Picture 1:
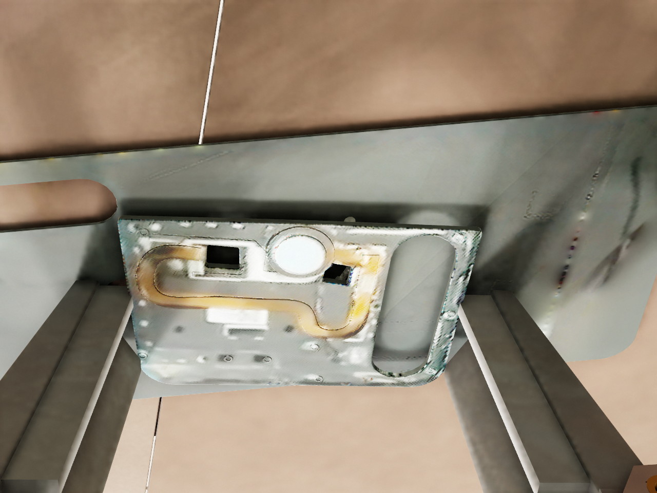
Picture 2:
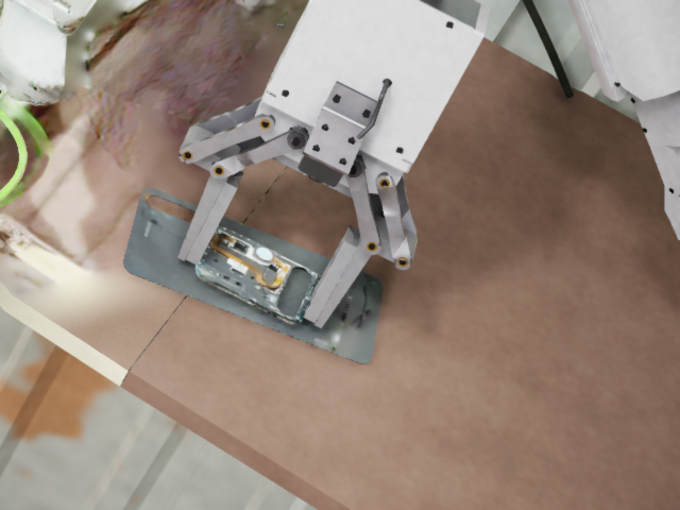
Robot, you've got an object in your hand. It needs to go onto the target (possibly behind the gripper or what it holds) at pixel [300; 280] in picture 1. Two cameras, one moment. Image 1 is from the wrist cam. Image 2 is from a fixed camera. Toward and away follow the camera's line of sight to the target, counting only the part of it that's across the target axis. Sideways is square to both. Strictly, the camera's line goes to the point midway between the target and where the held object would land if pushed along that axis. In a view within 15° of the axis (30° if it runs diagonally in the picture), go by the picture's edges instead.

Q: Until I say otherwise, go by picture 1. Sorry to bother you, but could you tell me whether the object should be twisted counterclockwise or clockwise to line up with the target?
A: Counterclockwise

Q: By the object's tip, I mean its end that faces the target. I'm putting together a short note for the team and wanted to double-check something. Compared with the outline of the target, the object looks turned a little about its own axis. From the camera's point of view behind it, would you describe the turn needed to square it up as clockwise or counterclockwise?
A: Counterclockwise

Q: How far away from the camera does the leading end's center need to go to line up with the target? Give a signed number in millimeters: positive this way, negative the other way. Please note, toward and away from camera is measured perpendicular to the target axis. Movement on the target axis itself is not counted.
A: -4

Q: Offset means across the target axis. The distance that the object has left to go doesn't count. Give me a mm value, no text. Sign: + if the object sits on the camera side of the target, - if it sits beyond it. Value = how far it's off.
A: -4

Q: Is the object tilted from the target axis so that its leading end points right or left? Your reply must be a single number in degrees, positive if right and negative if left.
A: 1

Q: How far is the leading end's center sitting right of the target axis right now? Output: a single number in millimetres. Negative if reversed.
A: -1

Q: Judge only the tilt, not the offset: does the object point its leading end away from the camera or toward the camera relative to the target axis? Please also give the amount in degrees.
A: 1° away
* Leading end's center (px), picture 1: [298, 308]
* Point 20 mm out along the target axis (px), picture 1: [303, 354]
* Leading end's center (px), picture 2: [256, 275]
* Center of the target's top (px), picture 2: [256, 274]
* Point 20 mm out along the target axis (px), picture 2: [269, 253]
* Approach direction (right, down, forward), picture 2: [-0.40, 0.61, 0.68]
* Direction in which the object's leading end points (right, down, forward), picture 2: [-0.39, 0.64, 0.67]
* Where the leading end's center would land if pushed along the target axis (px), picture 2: [253, 279]
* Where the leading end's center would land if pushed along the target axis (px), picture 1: [297, 295]

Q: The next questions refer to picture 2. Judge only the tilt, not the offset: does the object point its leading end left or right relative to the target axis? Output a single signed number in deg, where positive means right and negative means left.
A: 1
